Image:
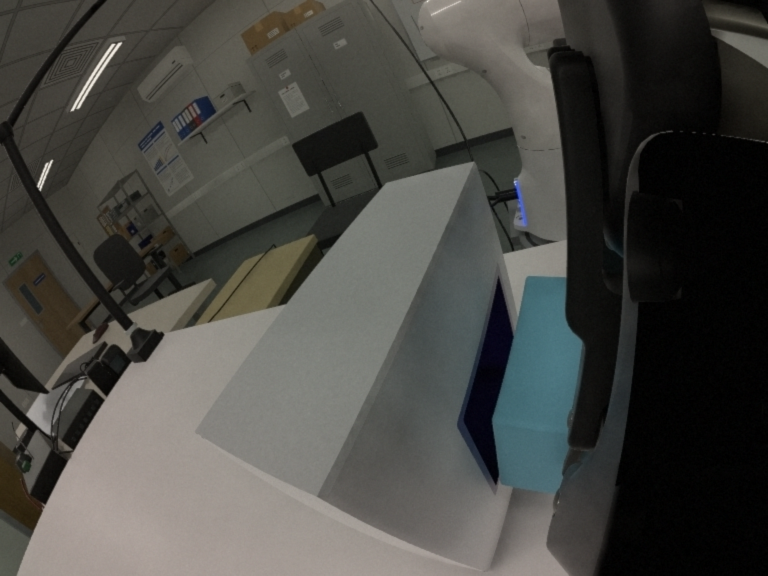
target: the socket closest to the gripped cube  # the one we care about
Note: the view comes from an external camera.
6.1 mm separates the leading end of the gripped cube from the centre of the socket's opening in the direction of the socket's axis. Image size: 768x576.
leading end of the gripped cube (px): (516, 387)
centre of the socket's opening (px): (501, 387)
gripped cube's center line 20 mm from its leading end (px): (567, 393)
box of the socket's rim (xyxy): [462, 273, 520, 486]
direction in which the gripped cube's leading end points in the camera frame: [-0.85, -0.04, 0.52]
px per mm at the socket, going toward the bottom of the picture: 2.6
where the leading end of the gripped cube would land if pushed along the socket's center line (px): (500, 387)
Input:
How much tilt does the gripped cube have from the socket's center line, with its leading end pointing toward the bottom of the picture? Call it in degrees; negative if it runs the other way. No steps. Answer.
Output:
-6
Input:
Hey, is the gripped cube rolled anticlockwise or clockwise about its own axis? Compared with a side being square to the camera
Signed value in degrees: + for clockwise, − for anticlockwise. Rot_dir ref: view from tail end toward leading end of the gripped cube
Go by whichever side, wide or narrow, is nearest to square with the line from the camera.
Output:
32
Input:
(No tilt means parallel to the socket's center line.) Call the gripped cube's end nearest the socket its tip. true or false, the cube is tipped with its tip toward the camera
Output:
true
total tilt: 7°
